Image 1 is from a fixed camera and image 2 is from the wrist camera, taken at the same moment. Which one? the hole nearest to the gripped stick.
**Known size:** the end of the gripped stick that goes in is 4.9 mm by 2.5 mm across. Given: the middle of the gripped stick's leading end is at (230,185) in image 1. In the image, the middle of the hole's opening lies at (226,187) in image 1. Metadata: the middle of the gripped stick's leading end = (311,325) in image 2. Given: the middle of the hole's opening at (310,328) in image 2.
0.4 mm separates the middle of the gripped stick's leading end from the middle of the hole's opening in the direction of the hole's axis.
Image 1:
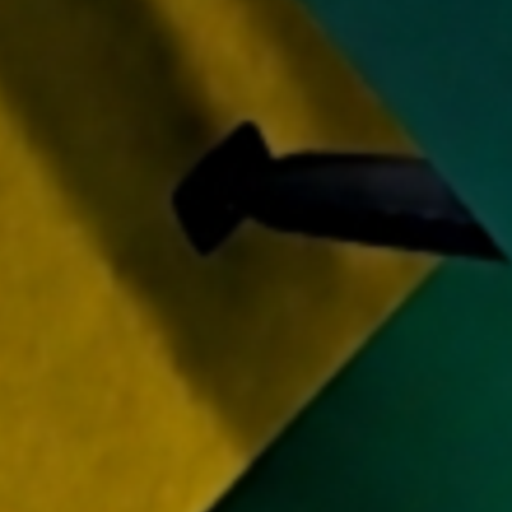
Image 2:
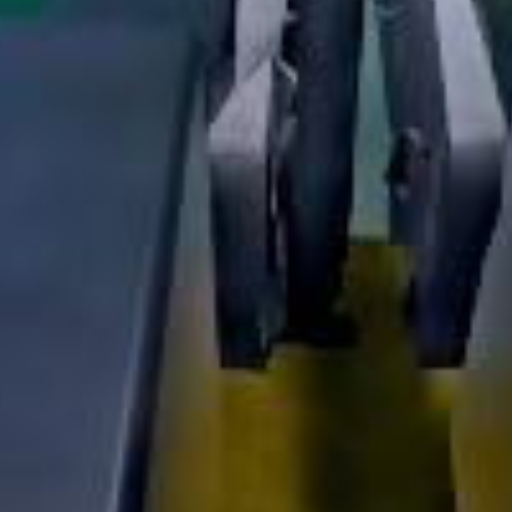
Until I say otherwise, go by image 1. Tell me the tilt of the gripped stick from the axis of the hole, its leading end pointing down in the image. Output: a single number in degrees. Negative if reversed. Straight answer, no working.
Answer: 2
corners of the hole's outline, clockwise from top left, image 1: (166,195), (251,112), (284,179), (201,262)
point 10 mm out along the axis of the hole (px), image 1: (368,210)
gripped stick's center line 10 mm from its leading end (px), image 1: (386,203)

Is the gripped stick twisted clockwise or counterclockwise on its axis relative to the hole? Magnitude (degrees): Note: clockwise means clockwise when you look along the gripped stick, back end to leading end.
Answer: 0°
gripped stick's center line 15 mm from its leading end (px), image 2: (319,160)
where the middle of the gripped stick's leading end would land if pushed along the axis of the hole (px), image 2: (310,329)
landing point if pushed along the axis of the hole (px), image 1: (225,184)
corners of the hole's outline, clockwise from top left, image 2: (267,306), (354,314), (356,349), (265,341)

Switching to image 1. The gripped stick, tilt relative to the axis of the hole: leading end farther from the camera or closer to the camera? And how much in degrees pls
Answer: 5° closer
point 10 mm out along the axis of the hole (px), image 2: (327,225)
